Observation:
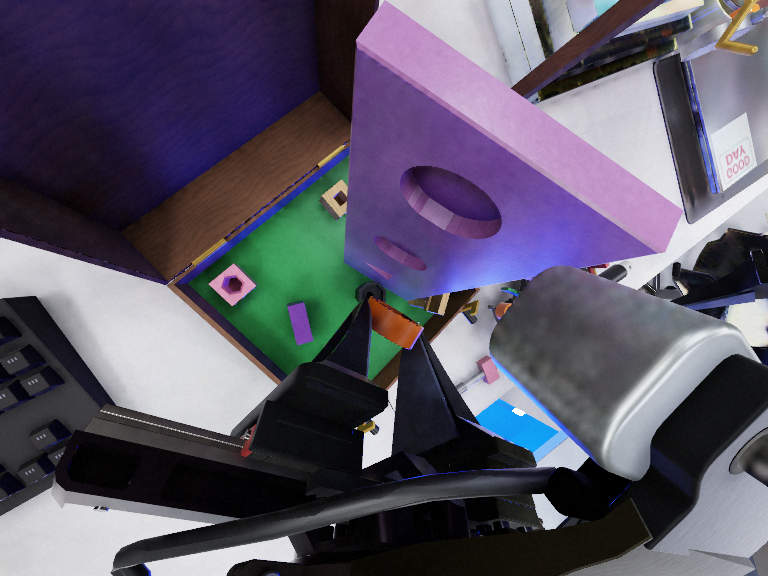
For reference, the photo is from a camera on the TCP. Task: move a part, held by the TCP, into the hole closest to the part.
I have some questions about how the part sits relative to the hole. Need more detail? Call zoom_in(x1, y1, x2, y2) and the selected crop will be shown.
zoom_in(350, 180, 530, 360)
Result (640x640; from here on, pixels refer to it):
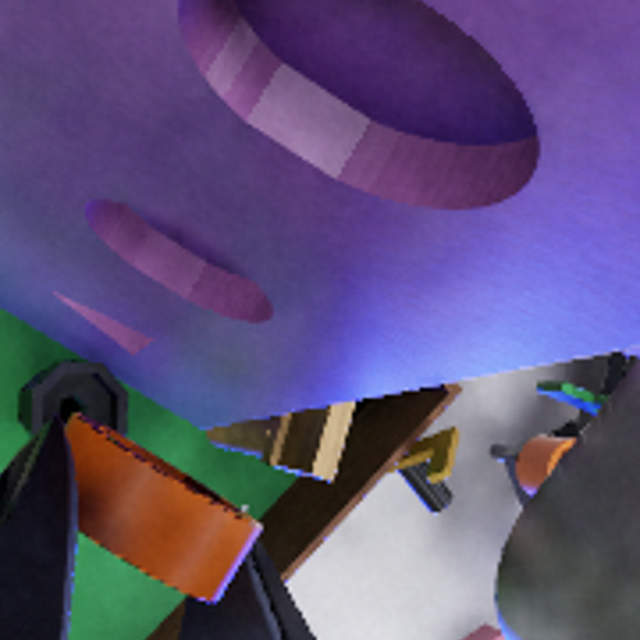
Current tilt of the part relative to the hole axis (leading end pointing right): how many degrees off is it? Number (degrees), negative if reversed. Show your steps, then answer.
Leading end at (168,468)
10 mm back along its center line: (133,524)
If it were straight, that would be at (134,525)
The difference has a component of 0.9 px left
At about 6.68 px/mm, that's 0.9 / 6.68 = 0.1 mm
Its rear end leans asin(0.1 / 10) = 1° that way, so its leading end points right
Answer: 1
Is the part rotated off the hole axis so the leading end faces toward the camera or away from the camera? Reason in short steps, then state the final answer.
If it were straight, the part would be seen about 84° from end-on
It's seen about 93° from end-on
Its rear end leans 93 - 84 = 9° away from the camera, so its leading end points toward the camera
Answer: Toward
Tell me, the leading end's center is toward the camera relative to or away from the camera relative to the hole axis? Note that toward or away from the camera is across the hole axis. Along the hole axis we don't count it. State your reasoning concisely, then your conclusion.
Leading end at (168,468), hole at (177,263)
Gap along the axis ≈ 30.4 mm
Pushed straight in, it lands at (266,298)
Its miss has a component of 14.6 px toward the camera
Scale that way ≈ 1.75 px/mm
Offset = 14.6 / 1.75 = 8.3 mm
Answer: Toward
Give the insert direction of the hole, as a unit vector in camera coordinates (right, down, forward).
[0.51, -0.85, 0.15]
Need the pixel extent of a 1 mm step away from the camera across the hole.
1.7
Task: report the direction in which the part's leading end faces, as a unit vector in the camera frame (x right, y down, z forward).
[0.52, -0.85, -0.01]
